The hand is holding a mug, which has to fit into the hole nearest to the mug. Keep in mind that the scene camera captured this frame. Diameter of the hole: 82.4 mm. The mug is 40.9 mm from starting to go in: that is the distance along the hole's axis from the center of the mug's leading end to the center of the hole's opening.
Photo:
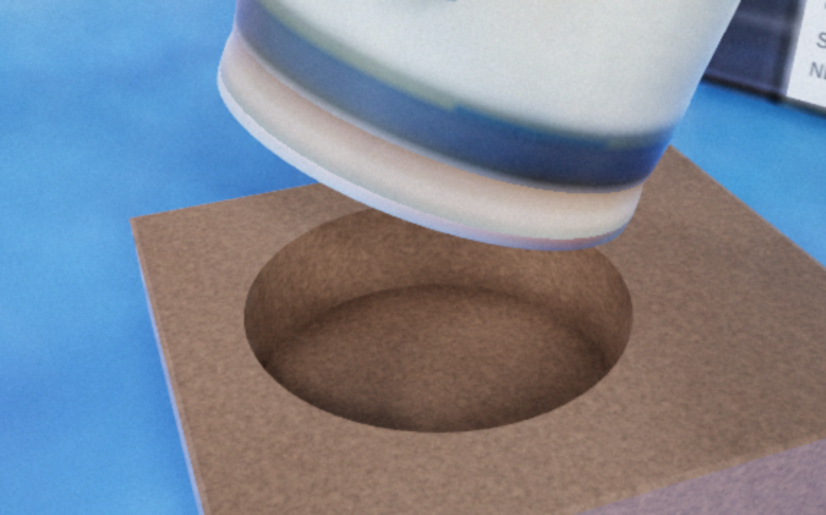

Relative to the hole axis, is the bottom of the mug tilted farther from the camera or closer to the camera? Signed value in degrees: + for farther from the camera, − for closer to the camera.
-6
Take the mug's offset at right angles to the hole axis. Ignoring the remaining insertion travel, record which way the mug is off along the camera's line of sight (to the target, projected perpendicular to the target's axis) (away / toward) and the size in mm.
Toward, 3.9 mm
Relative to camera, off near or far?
Near
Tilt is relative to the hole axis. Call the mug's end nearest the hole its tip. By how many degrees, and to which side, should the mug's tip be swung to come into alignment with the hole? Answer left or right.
20 degrees, right
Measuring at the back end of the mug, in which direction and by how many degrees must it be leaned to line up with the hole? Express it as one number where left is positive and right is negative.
+20°
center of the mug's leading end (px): (430, 134)
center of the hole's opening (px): (438, 298)
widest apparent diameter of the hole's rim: 389 px
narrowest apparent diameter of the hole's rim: 230 px
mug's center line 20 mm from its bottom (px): (467, 33)
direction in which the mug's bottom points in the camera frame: [-0.32, 0.82, 0.47]
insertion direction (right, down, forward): [0.01, 0.82, 0.58]
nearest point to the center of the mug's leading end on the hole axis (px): (437, 124)
